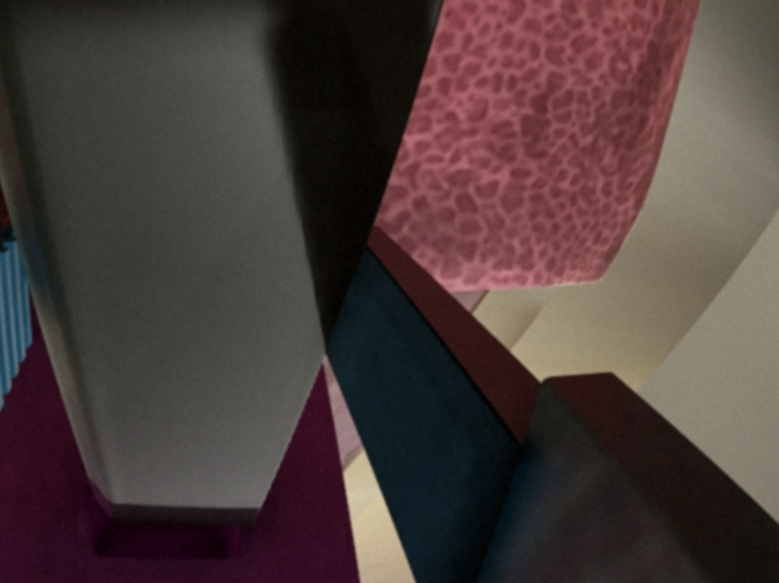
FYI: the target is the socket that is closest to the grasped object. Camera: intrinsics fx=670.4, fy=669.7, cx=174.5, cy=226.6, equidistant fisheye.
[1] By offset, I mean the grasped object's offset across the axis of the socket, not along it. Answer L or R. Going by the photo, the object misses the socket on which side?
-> R
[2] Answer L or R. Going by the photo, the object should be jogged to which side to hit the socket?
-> L
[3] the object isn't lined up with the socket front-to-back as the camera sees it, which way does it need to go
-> forward, toward the camera
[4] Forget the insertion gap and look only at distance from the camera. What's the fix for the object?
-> Move it toward the camera.
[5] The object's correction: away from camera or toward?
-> Toward the camera.
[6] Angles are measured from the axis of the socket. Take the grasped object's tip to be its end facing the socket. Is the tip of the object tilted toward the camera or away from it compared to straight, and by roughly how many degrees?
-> Away from the camera, 12°
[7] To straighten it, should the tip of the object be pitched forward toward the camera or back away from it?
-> The tip should be pitched forward toward the camera.
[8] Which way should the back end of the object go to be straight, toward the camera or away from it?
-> Away from the camera, by 12°.
